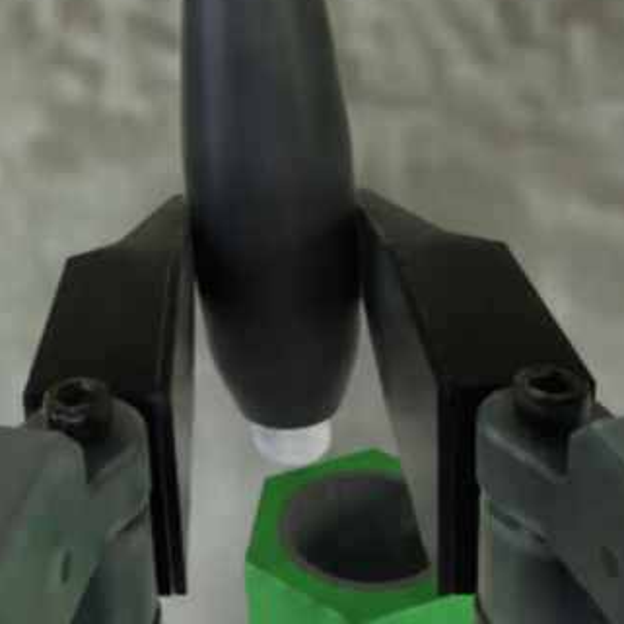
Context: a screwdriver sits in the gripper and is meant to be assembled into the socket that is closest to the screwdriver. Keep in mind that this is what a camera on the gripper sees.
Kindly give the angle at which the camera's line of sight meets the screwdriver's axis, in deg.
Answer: 53°
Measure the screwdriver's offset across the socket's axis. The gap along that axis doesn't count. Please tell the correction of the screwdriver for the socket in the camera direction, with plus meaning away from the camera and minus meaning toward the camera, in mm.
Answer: +1.7 mm
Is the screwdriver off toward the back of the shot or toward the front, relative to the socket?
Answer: Toward the front
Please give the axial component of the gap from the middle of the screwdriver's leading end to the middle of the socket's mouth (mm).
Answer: 14.7 mm
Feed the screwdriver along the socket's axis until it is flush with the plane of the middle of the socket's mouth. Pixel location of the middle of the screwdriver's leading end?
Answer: (301, 534)
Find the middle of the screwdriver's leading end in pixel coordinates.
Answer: (293, 443)
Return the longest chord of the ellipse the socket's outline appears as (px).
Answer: 161 px
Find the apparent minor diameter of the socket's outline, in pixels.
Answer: 106 px
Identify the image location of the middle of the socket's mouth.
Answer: (367, 525)
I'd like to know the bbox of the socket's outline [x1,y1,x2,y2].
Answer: [288, 476, 448, 582]
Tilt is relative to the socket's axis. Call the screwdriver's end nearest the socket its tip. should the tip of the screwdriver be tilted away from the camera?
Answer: no
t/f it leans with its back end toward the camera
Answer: true
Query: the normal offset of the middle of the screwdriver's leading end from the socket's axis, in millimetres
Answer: 9.5 mm
